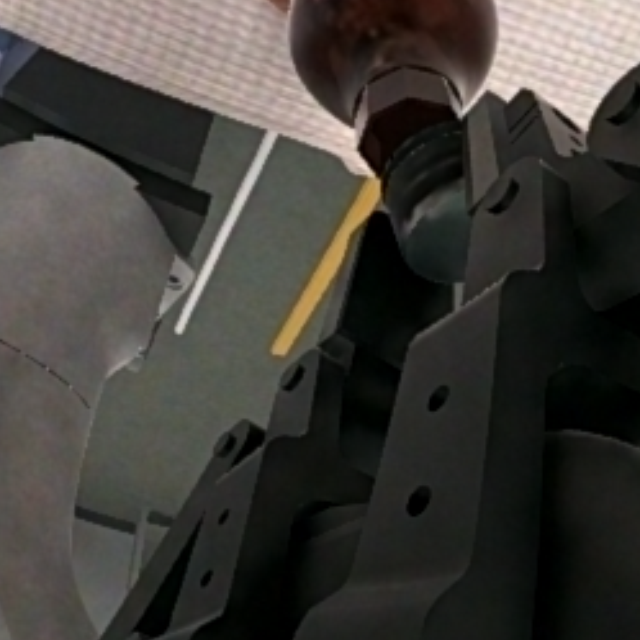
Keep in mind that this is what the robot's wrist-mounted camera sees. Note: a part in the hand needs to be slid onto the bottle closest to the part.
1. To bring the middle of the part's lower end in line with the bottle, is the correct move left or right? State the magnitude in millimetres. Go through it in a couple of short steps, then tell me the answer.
Leading end at (451, 176), bottle at (414, 144)
Gap along the axis ≈ 6.7 mm
Pushed straight on, it lands at (446, 157)
Its miss has a component of 28.9 px right
Scale that way ≈ 4.74 px/mm
Offset = 28.9 / 4.74 = 6.1 mm
Answer: left, 6.1 mm
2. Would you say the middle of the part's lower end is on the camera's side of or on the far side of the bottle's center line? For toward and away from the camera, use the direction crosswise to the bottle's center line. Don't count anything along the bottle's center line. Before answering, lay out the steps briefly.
Leading end at (451, 176), bottle at (414, 144)
Gap along the axis ≈ 6.7 mm
Pushed straight on, it lands at (446, 157)
Its miss has a component of 19.2 px away from the camera
Scale that way ≈ 3.66 px/mm
Offset = 19.2 / 3.66 = 5.2 mm
Answer: far side
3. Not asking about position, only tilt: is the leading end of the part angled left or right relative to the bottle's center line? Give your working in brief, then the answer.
Leading end at (451, 176)
10 mm back along its center line: (466, 209)
If it were straight, that would be at (459, 208)
The difference has a component of 6.5 px right
At about 5.24 px/mm, that's 6.5 / 5.24 = 1.2 mm
Its rear end leans asin(1.2 / 10) = 7° that way, so its leading end points left
Answer: left
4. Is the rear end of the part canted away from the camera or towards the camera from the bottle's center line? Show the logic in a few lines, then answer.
Leading end at (451, 176)
10 mm back along its center line: (466, 209)
If it were straight, that would be at (459, 208)
The difference has a component of 2.6 px away from the camera
At about 3.63 px/mm, that's 2.6 / 3.63 = 0.7 mm
Its rear end leans asin(0.7 / 10) = 4° that way, so its leading end points towards the camera
Answer: away
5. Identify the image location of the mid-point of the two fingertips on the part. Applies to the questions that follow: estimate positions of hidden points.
(458, 207)
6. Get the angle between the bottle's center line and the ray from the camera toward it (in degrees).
37 degrees
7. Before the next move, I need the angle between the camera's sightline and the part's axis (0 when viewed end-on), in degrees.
46 degrees
